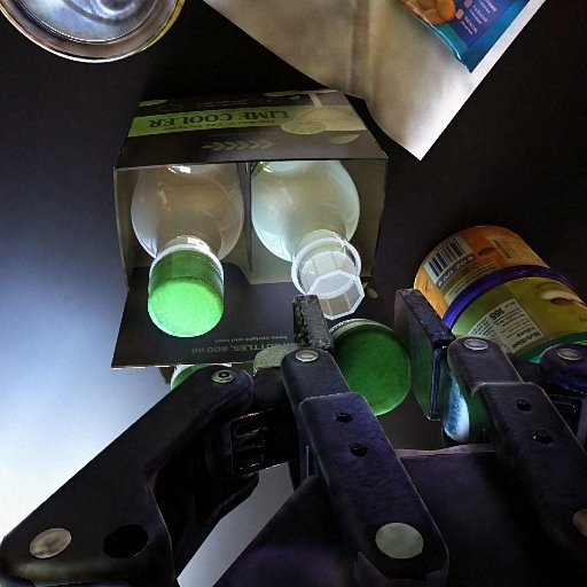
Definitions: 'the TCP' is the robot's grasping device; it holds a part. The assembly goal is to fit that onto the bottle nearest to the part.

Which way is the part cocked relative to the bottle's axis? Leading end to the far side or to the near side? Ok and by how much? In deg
far side, 32°
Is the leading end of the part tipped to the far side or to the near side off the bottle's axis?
far side
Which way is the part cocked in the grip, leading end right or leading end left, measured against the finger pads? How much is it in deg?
0°
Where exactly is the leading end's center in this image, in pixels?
[358, 362]
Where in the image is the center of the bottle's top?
[335, 295]
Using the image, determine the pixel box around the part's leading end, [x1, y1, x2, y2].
[315, 318, 400, 405]
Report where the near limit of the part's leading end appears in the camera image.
[340, 322]
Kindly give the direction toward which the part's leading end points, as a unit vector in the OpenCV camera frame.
[-0.07, -0.02, 1.00]
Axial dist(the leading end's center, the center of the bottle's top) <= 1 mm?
no
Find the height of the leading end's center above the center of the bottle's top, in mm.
36 mm
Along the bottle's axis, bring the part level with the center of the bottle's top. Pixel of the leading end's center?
[334, 294]
